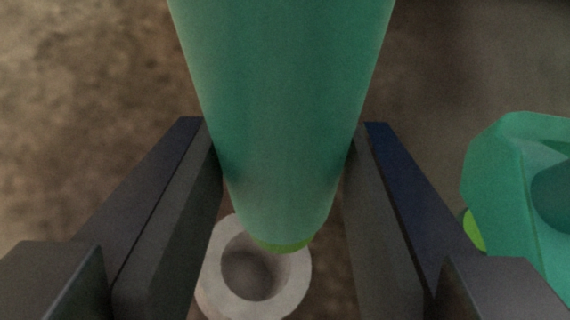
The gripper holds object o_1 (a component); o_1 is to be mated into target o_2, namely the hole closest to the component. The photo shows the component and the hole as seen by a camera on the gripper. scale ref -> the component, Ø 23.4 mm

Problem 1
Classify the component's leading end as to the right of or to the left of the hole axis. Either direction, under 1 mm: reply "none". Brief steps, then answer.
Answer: Leading end at (282, 218), hole at (256, 264)
Gap along the axis ≈ 34.7 mm
Pushed straight in, it lands at (261, 245)
Its miss has a component of 4.5 px to the right
Scale that way ≈ 2.9 px/mm
Offset = 4.5 / 2.9 = 1.6 mm
So: Right
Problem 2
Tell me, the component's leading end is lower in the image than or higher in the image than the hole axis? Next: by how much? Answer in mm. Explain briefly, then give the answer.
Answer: Leading end at (282, 218), hole at (256, 264)
Gap along the axis ≈ 34.7 mm
Pushed straight in, it lands at (261, 245)
Its miss has a component of 19.5 px toward the top of the picture
Scale that way ≈ 2.94 px/mm
Offset = 19.5 / 2.94 = 6.6 mm
So: 6.6 mm higher
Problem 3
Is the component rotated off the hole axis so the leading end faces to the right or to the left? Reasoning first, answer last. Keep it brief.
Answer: Leading end at (282, 218)
50 mm back along its center line: (281, 134)
If it were straight, that would be at (342, 143)
The difference has a component of 59.2 px to the left
At about 5.61 px/mm, that's 59.2 / 5.61 = 10.6 mm
Its top leans asin(10.6 / 50) = 12° that way, so its leading end points to the right
So: Right
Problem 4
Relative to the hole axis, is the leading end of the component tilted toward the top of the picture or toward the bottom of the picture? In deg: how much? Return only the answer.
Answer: 1 deg down
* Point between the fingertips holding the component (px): (282, 161)
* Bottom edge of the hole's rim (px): (255, 301)
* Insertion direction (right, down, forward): [-0.21, 0.38, 0.90]
